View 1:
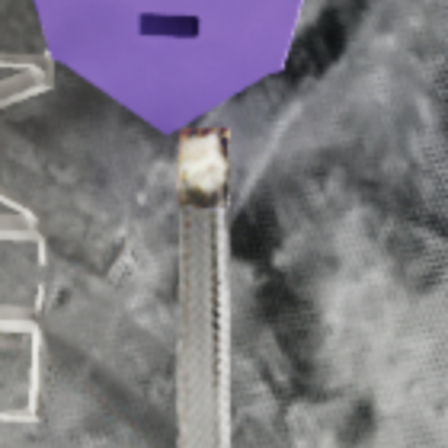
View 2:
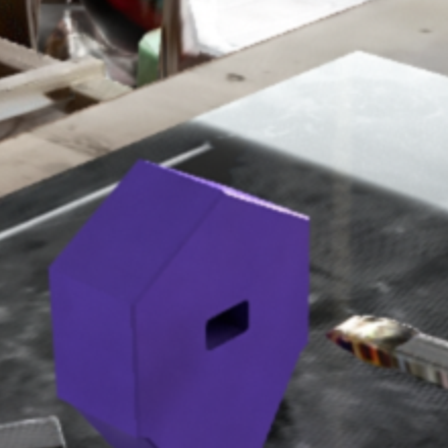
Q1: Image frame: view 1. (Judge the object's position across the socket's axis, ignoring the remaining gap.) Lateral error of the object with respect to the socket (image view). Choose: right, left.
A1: Right
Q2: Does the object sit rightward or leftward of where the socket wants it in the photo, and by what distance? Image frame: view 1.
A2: Rightward, 6 mm
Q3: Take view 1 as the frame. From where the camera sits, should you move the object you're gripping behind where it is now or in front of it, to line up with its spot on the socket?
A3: Behind
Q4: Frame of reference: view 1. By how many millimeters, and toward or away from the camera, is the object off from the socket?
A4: 3 mm toward the camera.
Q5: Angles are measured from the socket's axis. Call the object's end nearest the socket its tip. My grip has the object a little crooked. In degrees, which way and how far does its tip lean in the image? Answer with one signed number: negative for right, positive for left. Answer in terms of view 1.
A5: 1.7°
